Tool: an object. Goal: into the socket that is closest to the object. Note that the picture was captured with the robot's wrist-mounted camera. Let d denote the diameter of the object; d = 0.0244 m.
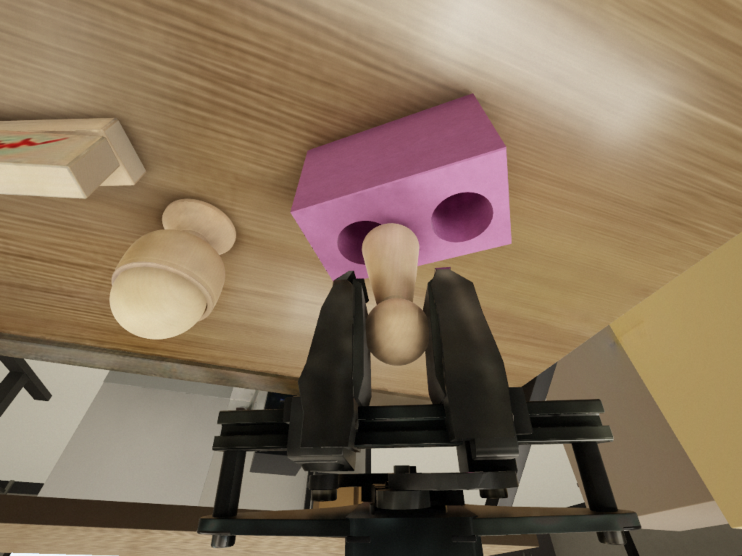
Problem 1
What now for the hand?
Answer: Tilt the object's rear end 11 deg away from the camera, pivoting on its leading end. Move the object 10.6 mm left and 1.0 mm away from the camera. Then push it straight in.

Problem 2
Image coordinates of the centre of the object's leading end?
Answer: (390, 248)

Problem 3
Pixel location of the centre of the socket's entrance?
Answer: (365, 244)

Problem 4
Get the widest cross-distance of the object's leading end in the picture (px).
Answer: 57 px

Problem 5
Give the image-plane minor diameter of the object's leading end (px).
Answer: 49 px

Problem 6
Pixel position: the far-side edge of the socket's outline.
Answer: (367, 264)

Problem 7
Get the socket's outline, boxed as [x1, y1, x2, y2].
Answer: [337, 220, 394, 264]

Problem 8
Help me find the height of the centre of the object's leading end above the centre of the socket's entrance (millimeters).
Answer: 4.7 mm

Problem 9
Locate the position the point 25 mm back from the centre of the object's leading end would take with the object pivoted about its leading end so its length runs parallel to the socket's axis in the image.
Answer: (393, 292)

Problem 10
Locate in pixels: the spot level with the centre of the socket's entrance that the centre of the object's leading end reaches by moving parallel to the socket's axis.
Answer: (390, 241)
